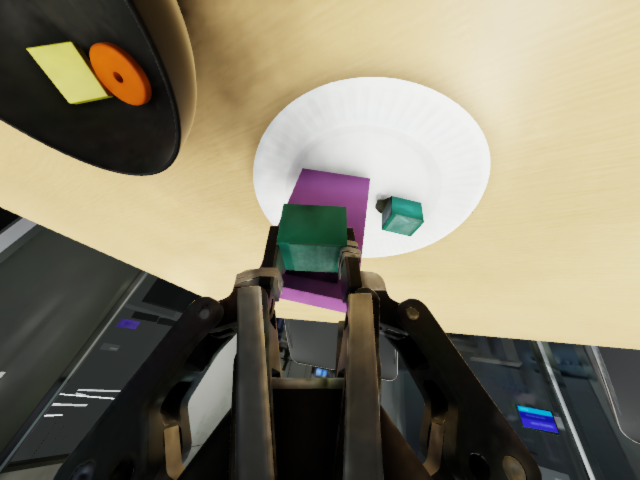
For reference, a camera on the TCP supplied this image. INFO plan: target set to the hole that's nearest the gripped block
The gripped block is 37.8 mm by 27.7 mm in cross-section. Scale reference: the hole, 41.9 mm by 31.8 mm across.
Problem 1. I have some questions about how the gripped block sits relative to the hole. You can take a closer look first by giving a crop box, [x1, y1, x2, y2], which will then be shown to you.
[240, 210, 350, 320]
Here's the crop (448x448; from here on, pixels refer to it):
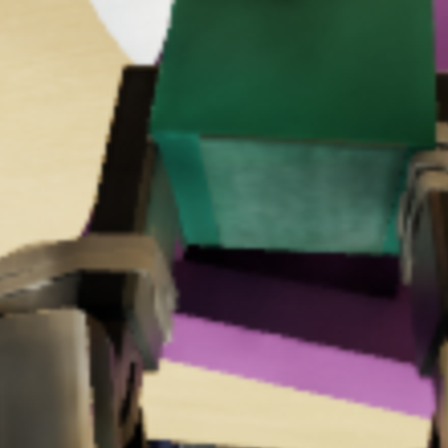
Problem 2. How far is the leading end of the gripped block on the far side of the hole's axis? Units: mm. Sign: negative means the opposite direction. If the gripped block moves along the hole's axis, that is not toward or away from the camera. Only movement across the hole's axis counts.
2
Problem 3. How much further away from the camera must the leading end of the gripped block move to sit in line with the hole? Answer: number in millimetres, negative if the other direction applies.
-2
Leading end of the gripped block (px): (297, 182)
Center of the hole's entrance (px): (297, 199)
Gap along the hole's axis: 3 mm
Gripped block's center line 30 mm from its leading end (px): (297, 91)
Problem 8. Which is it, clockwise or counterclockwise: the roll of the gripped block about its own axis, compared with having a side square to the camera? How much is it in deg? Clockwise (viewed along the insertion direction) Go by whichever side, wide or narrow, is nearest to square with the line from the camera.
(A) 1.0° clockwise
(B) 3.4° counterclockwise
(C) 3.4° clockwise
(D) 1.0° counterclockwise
C
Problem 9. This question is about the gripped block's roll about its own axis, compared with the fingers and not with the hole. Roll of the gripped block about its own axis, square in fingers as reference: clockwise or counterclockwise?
Clockwise
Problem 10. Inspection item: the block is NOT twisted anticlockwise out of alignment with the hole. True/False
False
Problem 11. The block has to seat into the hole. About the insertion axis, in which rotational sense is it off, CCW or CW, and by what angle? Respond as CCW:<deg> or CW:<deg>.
CCW:9.9
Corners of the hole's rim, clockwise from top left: (211, 108), (424, 148), (397, 305), (157, 255)
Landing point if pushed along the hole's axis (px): (298, 191)
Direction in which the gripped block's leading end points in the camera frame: [-0.03, 0.51, 0.86]
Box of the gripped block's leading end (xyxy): [181, 110, 404, 260]
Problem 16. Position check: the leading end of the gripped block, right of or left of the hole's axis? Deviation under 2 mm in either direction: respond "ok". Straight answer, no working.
ok
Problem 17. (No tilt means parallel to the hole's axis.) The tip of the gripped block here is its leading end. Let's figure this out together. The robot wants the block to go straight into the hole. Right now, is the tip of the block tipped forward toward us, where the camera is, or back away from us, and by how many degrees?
Back away from us, 3.8 degrees.
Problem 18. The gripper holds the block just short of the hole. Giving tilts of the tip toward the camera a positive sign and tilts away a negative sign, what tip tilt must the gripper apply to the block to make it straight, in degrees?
+3.8°
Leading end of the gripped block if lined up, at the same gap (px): (297, 190)
